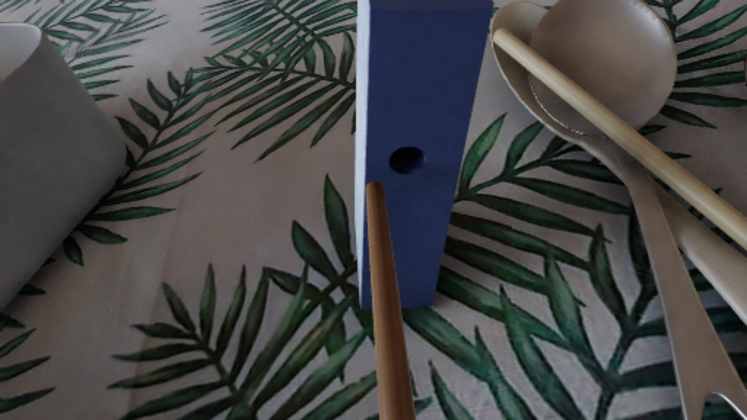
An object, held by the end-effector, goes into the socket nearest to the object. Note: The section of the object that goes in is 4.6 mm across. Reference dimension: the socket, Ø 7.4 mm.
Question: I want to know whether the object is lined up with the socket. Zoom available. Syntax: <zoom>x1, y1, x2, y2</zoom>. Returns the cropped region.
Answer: <zoom>280, 110, 460, 290</zoom>
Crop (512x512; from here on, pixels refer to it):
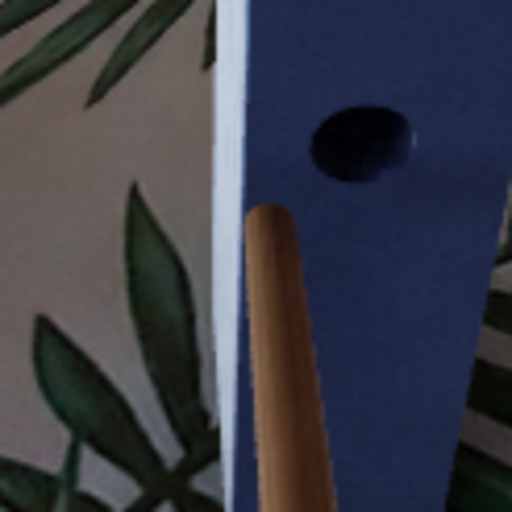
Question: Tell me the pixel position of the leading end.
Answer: (269, 214)
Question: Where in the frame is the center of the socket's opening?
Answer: (362, 145)
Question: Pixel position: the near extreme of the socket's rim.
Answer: (358, 105)
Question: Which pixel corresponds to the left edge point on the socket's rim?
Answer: (309, 152)
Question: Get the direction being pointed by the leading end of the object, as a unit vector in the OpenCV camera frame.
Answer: [-0.07, -0.74, 0.67]
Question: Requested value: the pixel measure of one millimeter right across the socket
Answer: 14.3
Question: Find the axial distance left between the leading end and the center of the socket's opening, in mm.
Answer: 3.4
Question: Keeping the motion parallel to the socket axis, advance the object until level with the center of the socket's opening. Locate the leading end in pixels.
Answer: (265, 181)
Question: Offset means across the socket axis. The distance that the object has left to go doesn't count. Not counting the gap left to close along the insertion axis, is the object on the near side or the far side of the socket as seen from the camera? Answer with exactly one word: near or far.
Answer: far
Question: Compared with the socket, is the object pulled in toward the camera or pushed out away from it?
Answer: Pushed out
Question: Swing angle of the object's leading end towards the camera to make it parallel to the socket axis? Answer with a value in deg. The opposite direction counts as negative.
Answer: 0
